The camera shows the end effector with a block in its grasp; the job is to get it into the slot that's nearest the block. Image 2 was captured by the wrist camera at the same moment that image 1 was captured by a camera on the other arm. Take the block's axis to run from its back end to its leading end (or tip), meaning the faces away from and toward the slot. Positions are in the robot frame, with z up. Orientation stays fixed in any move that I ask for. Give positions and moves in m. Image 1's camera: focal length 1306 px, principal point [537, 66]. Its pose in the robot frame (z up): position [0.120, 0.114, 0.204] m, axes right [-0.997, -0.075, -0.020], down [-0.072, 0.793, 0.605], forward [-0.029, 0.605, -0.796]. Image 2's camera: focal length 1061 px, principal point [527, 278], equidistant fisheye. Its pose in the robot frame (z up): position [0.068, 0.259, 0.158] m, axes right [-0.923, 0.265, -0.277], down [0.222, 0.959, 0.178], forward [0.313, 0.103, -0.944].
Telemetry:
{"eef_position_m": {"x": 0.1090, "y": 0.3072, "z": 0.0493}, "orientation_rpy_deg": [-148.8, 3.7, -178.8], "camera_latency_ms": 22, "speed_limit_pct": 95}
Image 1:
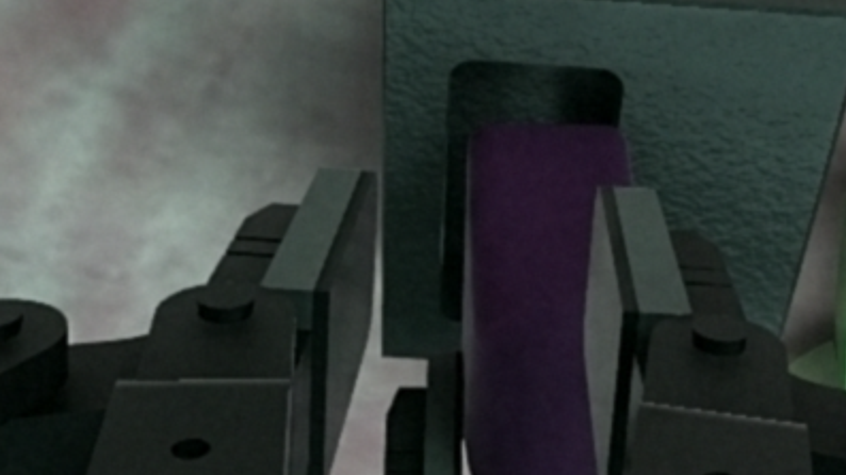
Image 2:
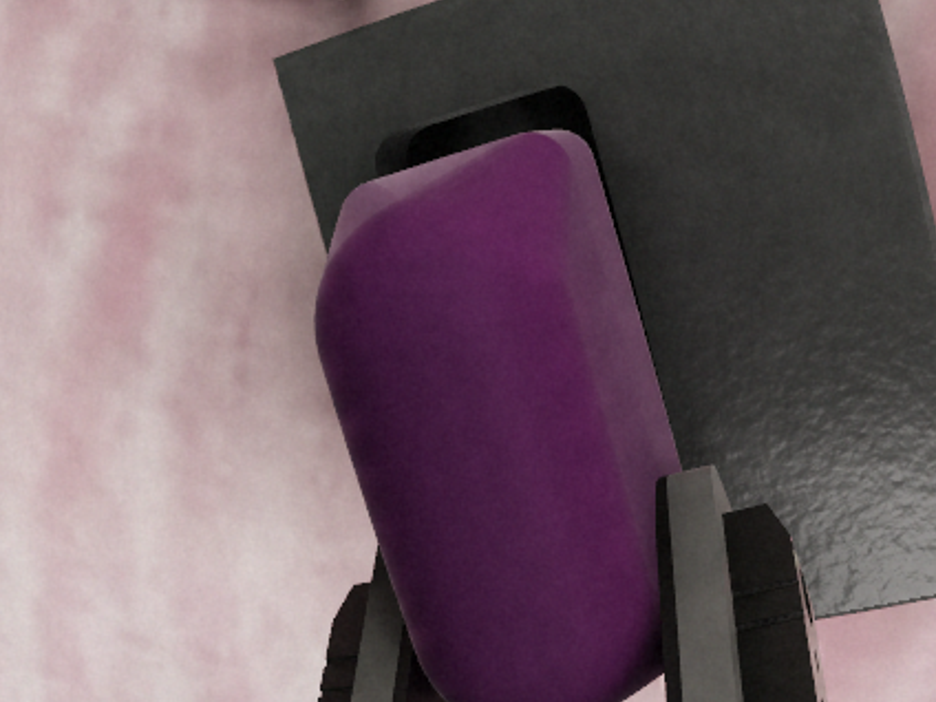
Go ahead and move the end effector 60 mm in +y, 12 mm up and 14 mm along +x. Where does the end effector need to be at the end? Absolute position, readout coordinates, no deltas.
{"x": 0.1230, "y": 0.3672, "z": 0.0613}
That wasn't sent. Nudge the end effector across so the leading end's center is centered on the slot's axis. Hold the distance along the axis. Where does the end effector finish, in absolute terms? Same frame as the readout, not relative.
{"x": 0.1122, "y": 0.3025, "z": 0.0493}
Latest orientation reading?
[-148.8, 3.7, -178.8]
